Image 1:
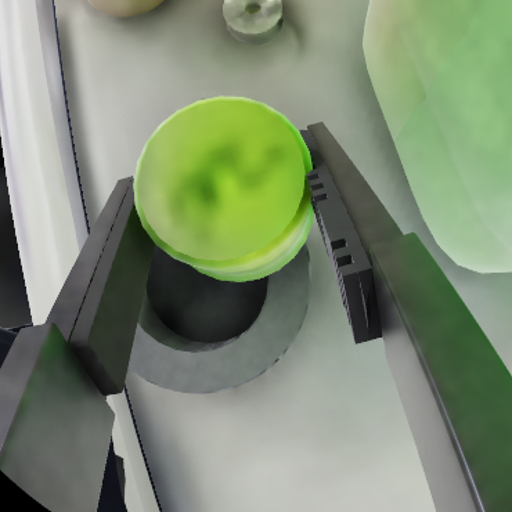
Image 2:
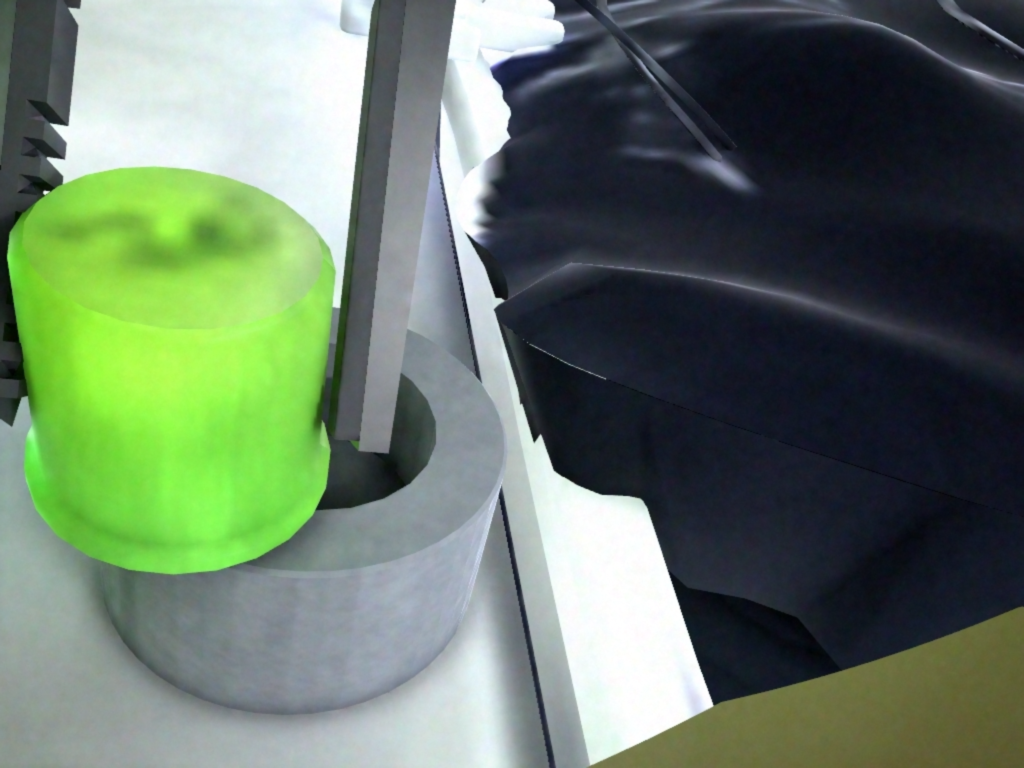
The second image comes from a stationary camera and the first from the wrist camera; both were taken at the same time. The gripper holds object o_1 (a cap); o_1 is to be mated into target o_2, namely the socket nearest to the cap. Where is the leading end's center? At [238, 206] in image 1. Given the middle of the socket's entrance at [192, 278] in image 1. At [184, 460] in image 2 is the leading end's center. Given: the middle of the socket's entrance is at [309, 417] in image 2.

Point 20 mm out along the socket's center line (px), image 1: [173, 277]
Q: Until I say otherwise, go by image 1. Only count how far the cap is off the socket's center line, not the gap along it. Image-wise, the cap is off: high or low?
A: High
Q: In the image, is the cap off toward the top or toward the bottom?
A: Top
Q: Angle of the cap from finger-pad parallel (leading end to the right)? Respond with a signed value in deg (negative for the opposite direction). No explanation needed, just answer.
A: 0
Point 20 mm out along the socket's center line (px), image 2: [320, 304]
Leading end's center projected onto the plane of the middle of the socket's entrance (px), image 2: [184, 480]
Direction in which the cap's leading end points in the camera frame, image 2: [-0.25, 0.73, 0.64]
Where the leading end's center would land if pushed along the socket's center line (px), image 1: [240, 208]
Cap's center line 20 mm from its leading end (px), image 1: [222, 187]
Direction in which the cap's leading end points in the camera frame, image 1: [0.19, 0.19, 0.96]
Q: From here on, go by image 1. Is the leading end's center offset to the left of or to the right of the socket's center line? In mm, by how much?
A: 12.0 mm right
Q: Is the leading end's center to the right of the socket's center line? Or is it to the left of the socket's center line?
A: Right
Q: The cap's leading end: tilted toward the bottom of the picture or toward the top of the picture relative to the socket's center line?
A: Down
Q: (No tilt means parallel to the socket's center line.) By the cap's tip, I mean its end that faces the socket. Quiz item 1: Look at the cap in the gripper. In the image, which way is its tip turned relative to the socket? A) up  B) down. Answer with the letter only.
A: B
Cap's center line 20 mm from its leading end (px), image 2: [189, 344]
